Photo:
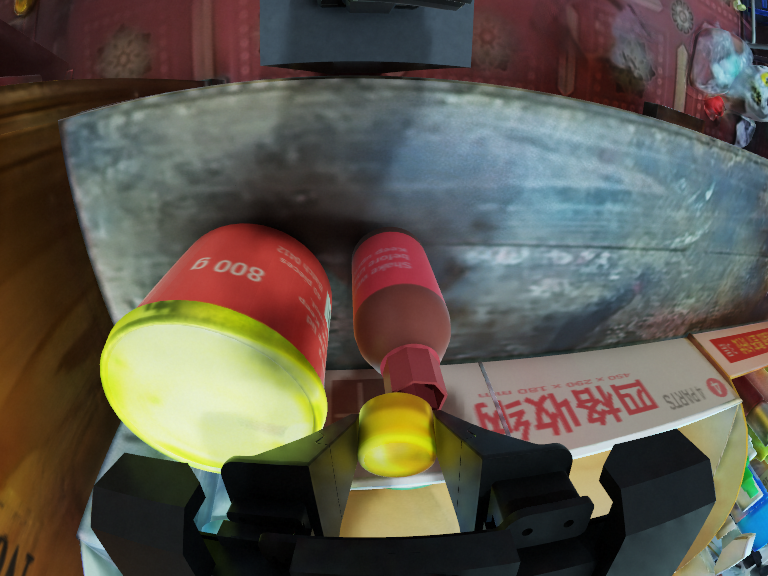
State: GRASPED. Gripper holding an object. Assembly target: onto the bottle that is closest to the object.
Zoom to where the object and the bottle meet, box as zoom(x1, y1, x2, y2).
zoom(300, 350, 450, 500)
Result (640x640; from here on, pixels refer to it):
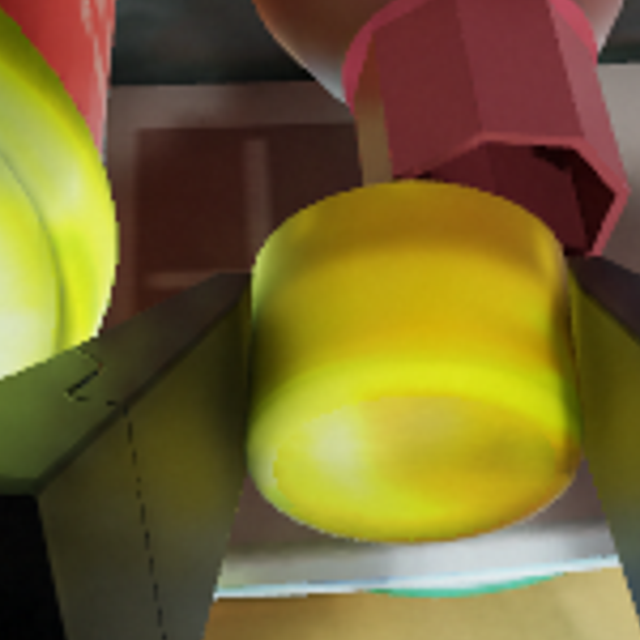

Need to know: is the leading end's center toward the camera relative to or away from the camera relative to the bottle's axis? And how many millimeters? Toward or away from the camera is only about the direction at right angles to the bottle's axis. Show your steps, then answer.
Leading end at (410, 270), bottle at (500, 219)
Gap along the axis ≈ 2.2 mm
Pushed straight on, it lands at (408, 255)
Its miss has a component of 20.0 px away from the camera
Scale that way ≈ 5.74 px/mm
Offset = 20.0 / 5.74 = 3.5 mm
Answer: Away, 3.5 mm

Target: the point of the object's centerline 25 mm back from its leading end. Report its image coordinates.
(414, 461)

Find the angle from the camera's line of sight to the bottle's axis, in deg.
50°

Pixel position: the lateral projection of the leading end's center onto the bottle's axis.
(503, 234)

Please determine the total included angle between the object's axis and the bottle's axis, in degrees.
5°
